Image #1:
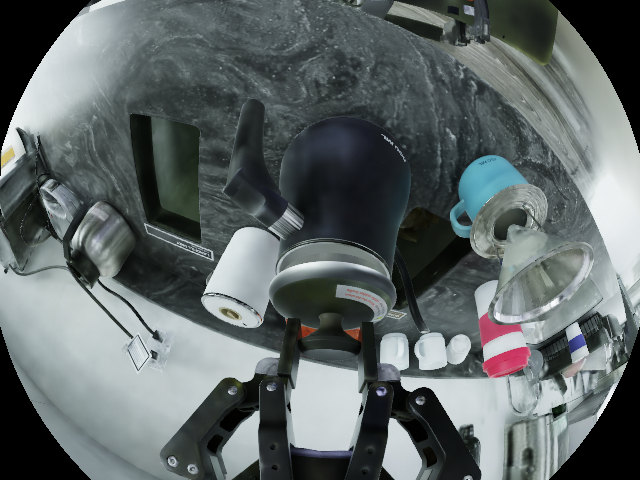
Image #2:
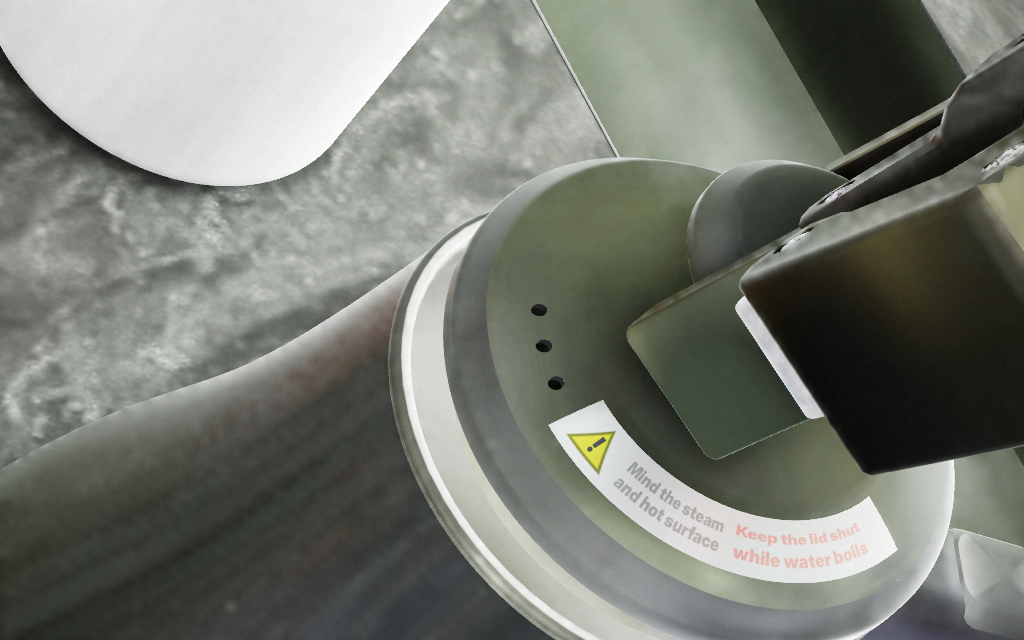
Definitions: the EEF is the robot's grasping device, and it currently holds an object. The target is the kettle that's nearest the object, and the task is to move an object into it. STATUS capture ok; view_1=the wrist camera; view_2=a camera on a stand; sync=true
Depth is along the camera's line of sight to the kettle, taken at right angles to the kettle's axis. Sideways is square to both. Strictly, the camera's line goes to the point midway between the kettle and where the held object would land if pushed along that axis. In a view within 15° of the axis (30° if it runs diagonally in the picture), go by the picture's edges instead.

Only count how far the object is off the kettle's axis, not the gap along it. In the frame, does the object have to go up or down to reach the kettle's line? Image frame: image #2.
It has to go up in the frame.

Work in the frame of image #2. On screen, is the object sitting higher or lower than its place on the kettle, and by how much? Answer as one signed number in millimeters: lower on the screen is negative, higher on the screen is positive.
-3.6 mm

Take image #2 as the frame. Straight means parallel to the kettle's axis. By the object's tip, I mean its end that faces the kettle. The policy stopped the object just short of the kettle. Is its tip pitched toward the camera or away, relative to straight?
Its tip is pitched away from the camera.

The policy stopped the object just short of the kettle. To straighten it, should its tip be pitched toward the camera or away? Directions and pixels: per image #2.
Its tip should be pitched toward the camera.

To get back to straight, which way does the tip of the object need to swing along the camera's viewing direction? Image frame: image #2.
Toward the camera

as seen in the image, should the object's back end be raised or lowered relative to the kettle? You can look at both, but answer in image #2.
it should be lowered.

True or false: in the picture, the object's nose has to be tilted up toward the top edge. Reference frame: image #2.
True
